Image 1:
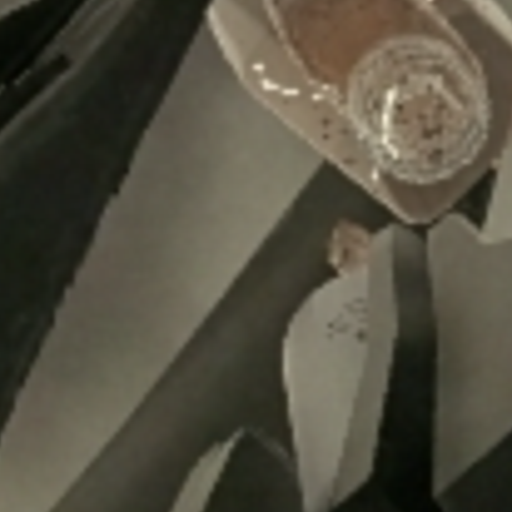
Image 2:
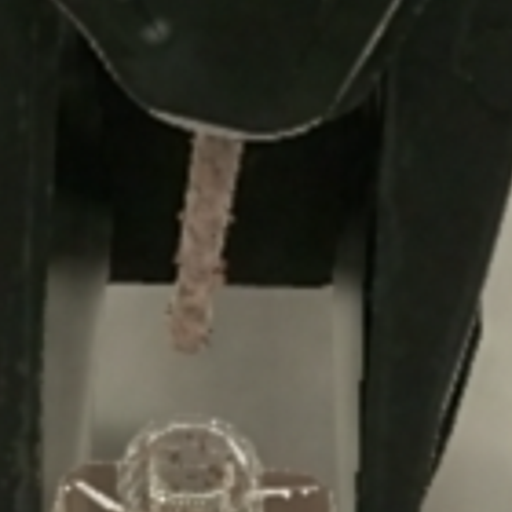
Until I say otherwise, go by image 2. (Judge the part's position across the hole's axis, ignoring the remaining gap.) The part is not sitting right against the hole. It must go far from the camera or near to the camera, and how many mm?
Near to the camera, by 11.9 mm.
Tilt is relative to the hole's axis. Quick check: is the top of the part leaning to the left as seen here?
No.
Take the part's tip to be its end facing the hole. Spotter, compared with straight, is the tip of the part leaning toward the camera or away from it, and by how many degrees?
Toward the camera, 3°
